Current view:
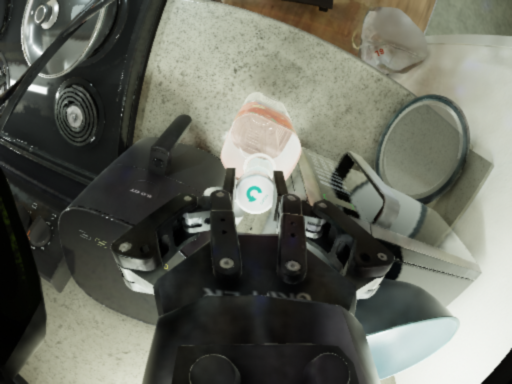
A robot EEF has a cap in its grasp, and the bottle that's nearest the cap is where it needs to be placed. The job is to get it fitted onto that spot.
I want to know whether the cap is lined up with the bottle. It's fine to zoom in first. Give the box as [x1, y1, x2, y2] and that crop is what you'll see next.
[180, 130, 280, 230]
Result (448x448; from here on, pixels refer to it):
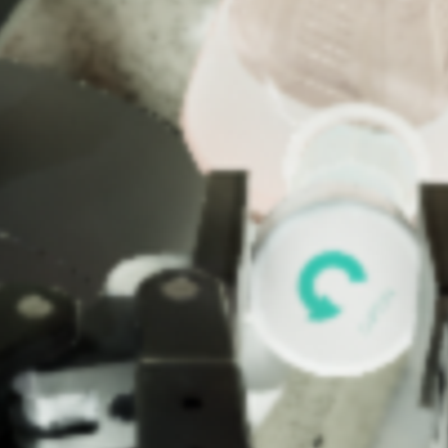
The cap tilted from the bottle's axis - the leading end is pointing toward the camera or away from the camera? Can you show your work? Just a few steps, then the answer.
If it were straight, the cap would be seen about 30° from end-on
It's seen about 11° from end-on
Its back end leans 30 - 11 = 19° toward the camera, so its leading end points away from the camera
So: away
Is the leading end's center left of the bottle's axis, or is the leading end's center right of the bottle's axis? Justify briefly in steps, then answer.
Leading end at (335, 263), bottle at (348, 214)
Gap along the axis ≈ 25.3 mm
Pushed straight on, it lands at (341, 201)
Its miss has a component of 8.1 px left
Scale that way ≈ 4.94 px/mm
Offset = 8.1 / 4.94 = 1.6 mm
So: left
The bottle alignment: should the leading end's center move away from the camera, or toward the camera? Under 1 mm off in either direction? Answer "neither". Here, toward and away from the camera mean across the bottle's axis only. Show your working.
Leading end at (335, 263), bottle at (348, 214)
Gap along the axis ≈ 25.3 mm
Pushed straight on, it lands at (341, 201)
Its miss has a component of 12.9 px toward the camera
Scale that way ≈ 4.4 px/mm
Offset = 12.9 / 4.4 = 2.9 mm
So: away
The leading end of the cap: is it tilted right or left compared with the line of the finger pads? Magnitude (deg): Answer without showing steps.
0 degrees
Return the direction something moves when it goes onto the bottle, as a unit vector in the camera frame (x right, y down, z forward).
[0.04, -0.51, 0.86]
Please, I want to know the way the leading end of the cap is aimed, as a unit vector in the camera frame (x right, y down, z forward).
[-0.04, -0.20, 0.98]
